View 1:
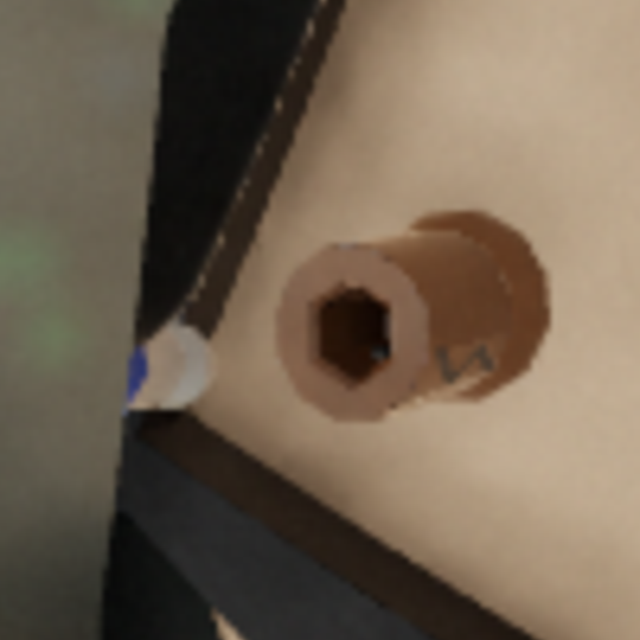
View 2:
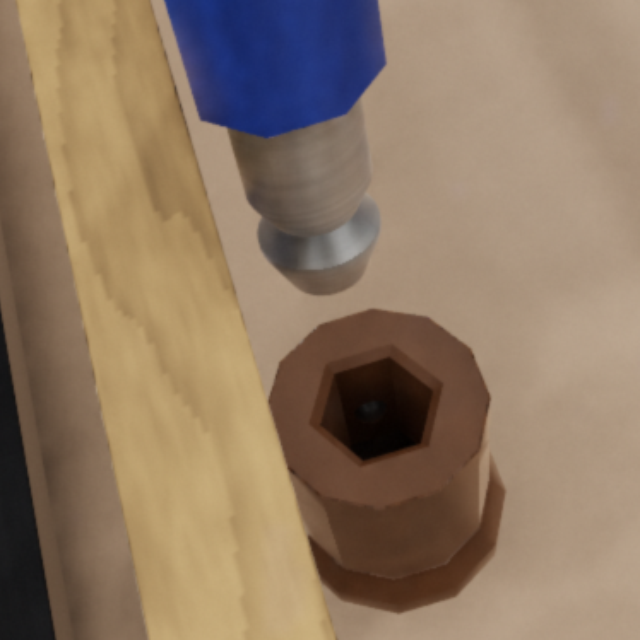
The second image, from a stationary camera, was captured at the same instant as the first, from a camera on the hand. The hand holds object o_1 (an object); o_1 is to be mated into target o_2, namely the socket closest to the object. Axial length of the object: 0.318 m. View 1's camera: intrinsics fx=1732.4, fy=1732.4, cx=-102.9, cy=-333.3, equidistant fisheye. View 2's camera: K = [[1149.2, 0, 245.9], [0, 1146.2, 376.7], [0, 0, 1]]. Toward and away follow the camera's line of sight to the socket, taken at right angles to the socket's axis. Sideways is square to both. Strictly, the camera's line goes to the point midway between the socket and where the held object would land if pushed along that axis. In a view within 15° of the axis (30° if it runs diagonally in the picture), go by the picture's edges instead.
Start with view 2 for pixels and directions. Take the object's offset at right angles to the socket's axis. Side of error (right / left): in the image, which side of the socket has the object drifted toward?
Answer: Left

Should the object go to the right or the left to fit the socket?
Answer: It should go to the right.

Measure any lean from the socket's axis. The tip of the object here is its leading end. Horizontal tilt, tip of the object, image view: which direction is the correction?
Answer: Left

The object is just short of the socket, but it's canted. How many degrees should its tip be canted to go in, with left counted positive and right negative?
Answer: +4.3°

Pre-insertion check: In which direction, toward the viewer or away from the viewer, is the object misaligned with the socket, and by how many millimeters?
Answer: Toward the viewer, 2.2 mm

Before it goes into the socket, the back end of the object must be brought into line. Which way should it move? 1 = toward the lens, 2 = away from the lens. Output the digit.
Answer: 1
